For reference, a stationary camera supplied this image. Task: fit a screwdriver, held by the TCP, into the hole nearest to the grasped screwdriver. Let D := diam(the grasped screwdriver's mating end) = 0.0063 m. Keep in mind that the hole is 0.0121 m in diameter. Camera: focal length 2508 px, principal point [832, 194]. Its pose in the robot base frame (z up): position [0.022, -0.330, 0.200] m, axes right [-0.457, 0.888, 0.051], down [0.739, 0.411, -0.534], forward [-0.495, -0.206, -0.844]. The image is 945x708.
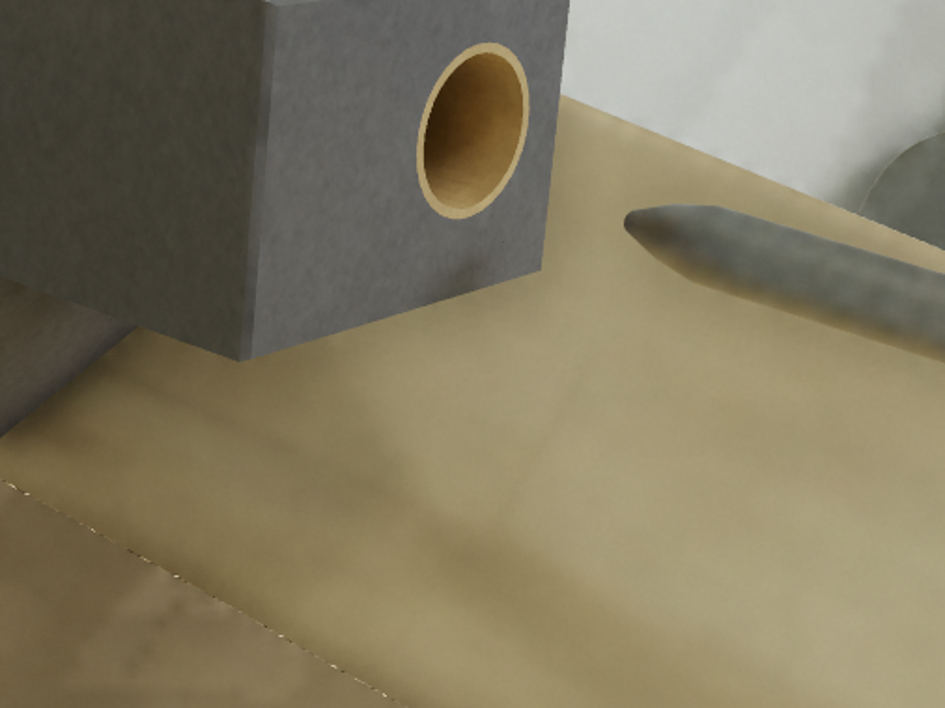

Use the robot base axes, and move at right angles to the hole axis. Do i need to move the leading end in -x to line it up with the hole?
No

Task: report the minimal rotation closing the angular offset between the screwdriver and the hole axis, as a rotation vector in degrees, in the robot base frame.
[0, 0, 0]

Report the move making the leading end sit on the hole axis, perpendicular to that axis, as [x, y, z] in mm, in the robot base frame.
[1.8, -2.7, 8.6]

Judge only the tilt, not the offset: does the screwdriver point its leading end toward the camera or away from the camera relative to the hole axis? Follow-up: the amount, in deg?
0 degrees

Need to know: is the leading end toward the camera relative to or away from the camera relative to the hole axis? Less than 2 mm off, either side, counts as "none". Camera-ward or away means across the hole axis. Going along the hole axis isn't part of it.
Away

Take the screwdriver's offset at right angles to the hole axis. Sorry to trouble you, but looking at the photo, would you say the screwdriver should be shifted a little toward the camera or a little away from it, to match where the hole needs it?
toward

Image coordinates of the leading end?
[628, 220]

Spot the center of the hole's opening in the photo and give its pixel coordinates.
[474, 131]

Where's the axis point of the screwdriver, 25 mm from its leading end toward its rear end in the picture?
[911, 306]

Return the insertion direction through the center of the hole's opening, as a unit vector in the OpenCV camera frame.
[-0.86, -0.24, 0.46]

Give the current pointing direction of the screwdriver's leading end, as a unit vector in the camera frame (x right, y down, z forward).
[-0.86, -0.24, 0.46]

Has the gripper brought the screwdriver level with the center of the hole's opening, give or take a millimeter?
No

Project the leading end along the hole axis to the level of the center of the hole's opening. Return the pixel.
[523, 189]

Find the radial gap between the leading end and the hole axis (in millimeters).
9 mm
